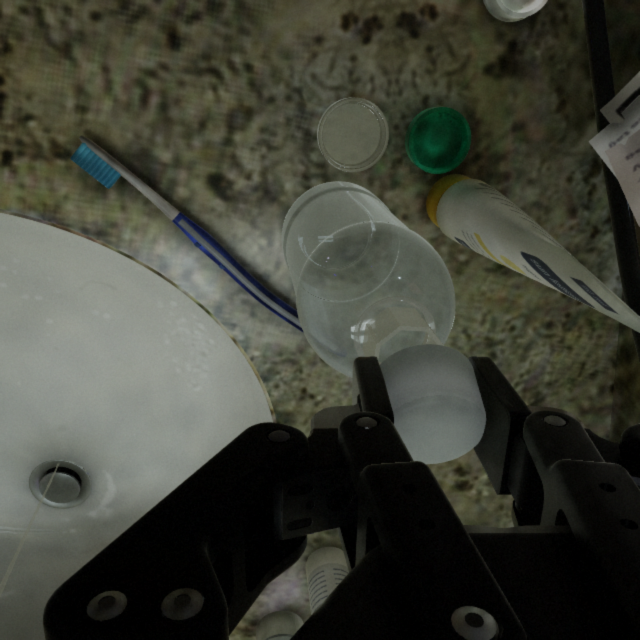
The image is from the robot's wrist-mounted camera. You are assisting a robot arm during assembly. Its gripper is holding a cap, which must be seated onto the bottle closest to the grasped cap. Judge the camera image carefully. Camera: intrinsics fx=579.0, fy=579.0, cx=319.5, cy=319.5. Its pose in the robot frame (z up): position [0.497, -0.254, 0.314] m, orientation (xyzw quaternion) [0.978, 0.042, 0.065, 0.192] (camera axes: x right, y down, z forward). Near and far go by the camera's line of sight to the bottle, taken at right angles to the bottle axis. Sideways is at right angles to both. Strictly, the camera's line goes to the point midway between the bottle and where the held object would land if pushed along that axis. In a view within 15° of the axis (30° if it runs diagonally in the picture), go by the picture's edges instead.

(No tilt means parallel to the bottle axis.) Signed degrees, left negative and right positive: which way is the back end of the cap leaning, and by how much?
-13°
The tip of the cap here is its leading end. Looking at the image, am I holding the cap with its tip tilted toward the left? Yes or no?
No
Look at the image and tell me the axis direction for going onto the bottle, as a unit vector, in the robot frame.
[0.00, 0.00, -1.00]
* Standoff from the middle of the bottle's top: 14.6 mm
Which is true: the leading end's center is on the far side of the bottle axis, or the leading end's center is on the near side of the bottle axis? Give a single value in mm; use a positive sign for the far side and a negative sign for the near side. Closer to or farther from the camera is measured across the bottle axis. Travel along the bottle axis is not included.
-0.3
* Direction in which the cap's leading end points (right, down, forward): [-0.02, -0.64, 0.77]
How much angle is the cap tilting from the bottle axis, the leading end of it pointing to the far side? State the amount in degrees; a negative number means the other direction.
-13
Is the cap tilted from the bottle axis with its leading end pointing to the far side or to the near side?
Near side
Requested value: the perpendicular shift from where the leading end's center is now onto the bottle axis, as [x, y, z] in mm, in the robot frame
[-0.1, -0.4, 0.0]
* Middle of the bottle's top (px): [408, 359]
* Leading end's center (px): [422, 381]
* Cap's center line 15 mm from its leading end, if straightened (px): [438, 408]
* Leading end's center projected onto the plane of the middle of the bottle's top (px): [409, 358]
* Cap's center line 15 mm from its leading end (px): [431, 422]
